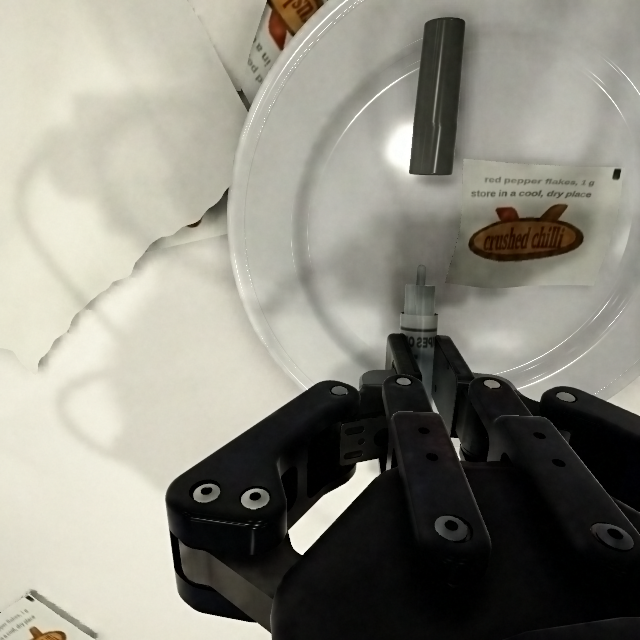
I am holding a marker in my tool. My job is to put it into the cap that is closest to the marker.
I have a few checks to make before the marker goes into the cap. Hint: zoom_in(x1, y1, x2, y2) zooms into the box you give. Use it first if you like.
zoom_in(330, 80, 570, 320)
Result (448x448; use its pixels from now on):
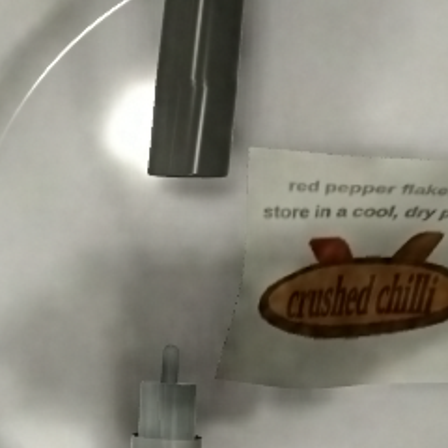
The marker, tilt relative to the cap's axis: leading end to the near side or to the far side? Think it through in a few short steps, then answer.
Leading end at [171, 344]
10 mm back along its center line: [168, 393]
If it were straight, that would be at [166, 391]
The difference has a component of 3.0 px to the near side
At about 1.35 px/mm, that's 3.0 / 1.35 = 2.2 mm
Its back end leans asin(2.2 / 10) = 13° that way, so its leading end points to the far side
Final answer: far side
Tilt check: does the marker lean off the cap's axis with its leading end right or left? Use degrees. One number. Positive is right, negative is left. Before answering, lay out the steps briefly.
Leading end at [171, 344]
10 mm back along its center line: [168, 393]
If it were straight, that would be at [166, 391]
The difference has a component of 2.0 px right
At about 5.01 px/mm, that's 2.0 / 5.01 = 0.4 mm
Its back end leans asin(0.4 / 10) = 2° that way, so its leading end points left
Final answer: -2
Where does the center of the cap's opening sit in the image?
[187, 176]
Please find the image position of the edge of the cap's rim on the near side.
[187, 177]
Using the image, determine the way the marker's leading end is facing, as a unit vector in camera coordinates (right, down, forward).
[0.02, -0.99, -0.13]
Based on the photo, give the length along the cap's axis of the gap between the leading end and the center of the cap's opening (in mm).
32.1 mm
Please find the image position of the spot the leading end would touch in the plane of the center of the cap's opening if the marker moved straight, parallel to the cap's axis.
[187, 176]
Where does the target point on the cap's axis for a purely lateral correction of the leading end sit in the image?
[171, 343]
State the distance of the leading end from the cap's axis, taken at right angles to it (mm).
0.9 mm
